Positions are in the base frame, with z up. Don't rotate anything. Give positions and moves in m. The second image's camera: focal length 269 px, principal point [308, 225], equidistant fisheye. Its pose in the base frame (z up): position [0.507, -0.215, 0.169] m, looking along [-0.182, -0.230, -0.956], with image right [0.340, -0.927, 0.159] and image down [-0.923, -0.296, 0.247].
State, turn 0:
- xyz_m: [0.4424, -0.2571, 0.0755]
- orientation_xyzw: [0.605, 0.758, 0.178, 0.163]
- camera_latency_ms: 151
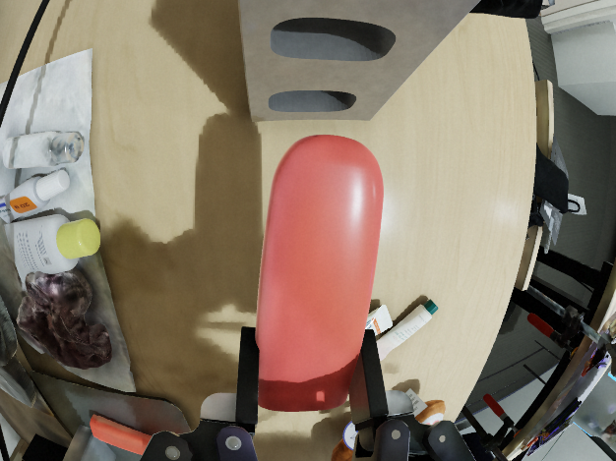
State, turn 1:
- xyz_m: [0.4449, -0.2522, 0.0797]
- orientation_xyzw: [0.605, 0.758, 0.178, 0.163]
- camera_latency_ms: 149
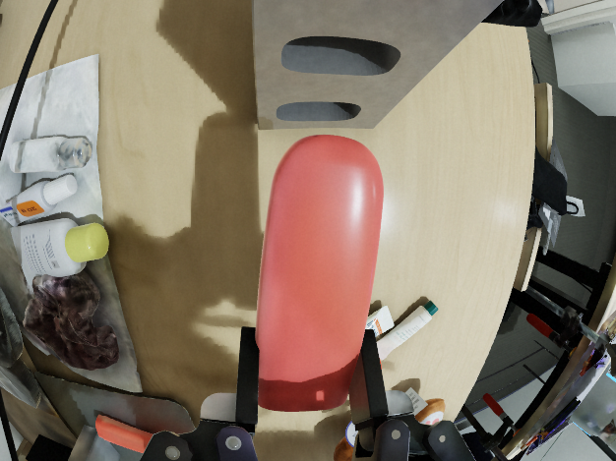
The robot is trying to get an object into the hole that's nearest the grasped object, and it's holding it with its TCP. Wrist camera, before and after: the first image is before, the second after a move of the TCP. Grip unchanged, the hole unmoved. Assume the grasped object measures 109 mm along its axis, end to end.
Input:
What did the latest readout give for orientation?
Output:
[0.605, 0.758, 0.178, 0.163]

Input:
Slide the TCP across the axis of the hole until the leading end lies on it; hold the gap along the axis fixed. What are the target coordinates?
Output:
[0.4475, -0.2577, 0.0808]

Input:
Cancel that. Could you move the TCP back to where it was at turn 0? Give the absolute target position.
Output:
[0.4424, -0.2571, 0.0755]
